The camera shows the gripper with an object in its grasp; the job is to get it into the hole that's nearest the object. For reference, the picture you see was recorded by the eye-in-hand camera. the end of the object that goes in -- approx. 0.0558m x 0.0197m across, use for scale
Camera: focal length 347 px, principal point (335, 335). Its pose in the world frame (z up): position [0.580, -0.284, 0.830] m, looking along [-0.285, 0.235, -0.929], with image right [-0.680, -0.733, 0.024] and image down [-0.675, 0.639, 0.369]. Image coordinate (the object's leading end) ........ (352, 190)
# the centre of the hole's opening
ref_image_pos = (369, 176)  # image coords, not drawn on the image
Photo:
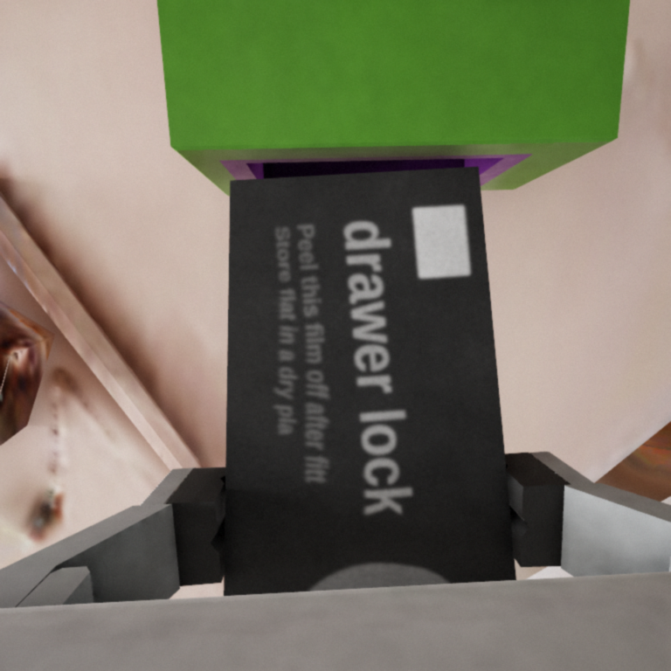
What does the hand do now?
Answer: Swing the object's back end 9.7° away from the camera, pivoting on its leading end. Shift the object 5 mm right and 10 mm away from the camera. Then slide it straight in.
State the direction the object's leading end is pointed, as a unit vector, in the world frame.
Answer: [0.70, -0.60, -0.39]
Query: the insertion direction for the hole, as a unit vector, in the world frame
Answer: [0.73, -0.65, -0.22]
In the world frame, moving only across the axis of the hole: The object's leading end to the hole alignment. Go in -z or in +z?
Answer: -z
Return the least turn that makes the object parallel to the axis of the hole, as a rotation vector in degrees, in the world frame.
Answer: [-7, -7, -1]
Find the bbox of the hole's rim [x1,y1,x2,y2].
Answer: [245, 157, 504, 190]
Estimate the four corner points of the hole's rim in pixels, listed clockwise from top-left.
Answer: (245, 163), (504, 157), (463, 186), (264, 190)
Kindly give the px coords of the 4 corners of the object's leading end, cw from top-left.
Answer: (229, 173), (478, 166), (447, 202), (250, 209)
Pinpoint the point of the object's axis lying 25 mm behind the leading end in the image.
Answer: (356, 292)
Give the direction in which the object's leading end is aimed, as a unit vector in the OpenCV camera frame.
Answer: [-0.04, -1.00, 0.02]
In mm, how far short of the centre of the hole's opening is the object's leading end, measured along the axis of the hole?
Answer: 6 mm
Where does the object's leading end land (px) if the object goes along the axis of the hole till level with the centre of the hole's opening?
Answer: (351, 165)
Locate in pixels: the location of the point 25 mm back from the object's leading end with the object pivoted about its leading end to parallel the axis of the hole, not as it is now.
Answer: (354, 293)
